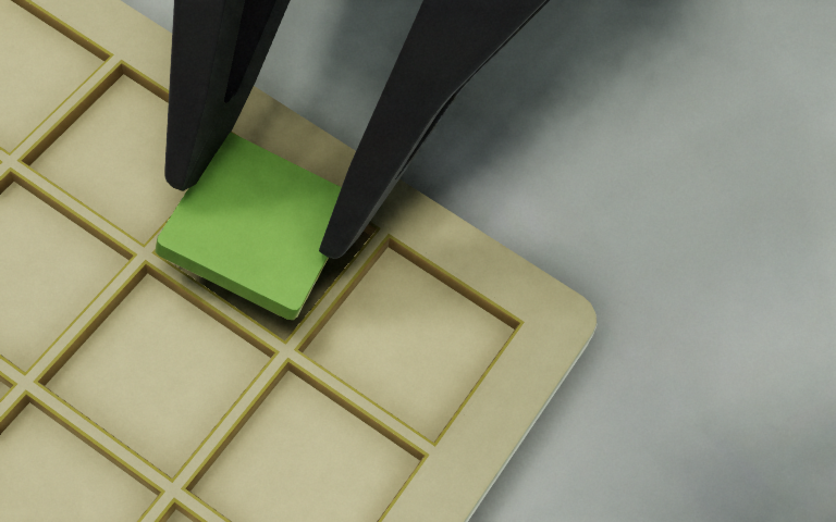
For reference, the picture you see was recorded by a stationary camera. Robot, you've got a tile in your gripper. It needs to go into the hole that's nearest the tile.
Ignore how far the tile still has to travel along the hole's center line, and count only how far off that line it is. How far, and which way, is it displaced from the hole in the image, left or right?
1.8 mm left

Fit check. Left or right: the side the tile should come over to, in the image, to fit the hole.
Right

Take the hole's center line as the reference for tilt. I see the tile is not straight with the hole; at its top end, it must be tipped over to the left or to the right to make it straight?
It must be tipped to the left.

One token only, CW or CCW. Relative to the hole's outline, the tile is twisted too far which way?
CCW

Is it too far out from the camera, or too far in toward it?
Too far in toward the camera, 1.2 mm.

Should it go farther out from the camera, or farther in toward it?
Farther out from the camera, 1.2 mm.
